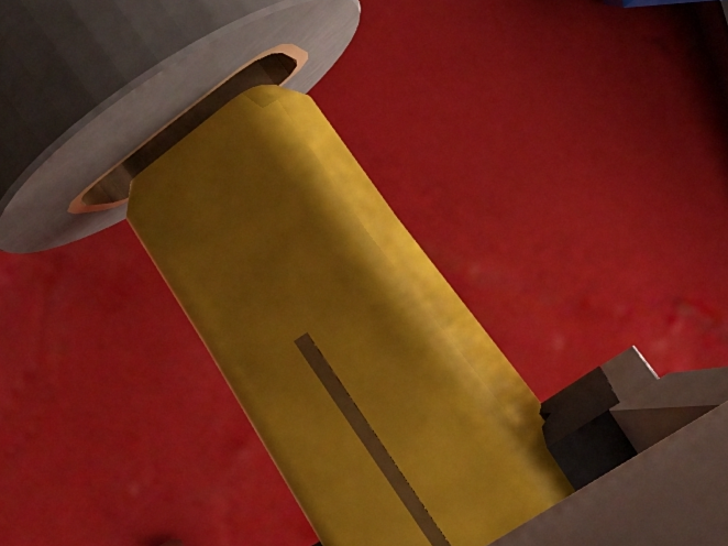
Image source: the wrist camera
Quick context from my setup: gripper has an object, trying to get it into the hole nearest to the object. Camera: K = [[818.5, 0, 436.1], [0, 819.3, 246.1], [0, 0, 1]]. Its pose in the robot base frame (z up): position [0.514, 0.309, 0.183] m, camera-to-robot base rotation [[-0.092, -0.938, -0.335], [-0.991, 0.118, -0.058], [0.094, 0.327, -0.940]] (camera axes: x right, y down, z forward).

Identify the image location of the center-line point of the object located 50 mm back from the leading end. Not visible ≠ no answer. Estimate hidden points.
(423, 461)
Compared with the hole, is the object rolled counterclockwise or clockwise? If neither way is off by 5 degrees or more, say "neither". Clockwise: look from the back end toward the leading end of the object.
counterclockwise
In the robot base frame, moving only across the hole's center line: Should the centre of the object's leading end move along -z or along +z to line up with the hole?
-z
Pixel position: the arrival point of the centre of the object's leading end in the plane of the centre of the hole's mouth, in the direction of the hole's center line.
(195, 123)
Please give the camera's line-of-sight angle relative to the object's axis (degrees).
78 degrees
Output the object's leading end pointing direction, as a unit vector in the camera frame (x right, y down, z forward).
[-0.55, -0.83, -0.04]
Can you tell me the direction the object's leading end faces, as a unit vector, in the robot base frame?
[0.85, 0.45, -0.28]
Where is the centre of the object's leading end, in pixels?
(204, 134)
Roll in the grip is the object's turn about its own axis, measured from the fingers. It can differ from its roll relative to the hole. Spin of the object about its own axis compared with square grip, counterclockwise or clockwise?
counterclockwise
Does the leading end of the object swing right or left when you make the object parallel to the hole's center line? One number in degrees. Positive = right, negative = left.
-2
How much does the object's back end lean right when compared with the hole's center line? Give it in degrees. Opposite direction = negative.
-2
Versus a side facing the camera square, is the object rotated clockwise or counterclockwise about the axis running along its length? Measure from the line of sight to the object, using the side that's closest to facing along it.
counterclockwise
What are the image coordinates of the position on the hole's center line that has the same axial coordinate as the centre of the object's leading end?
(200, 142)
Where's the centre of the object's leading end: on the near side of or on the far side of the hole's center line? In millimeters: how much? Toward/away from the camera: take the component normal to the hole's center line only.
near side, 2.3 mm
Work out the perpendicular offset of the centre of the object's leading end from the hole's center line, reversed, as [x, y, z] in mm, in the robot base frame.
[-1.3, 1.0, -1.9]
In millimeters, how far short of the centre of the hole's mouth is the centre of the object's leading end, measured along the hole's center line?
1.7 mm
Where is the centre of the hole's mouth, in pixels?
(192, 131)
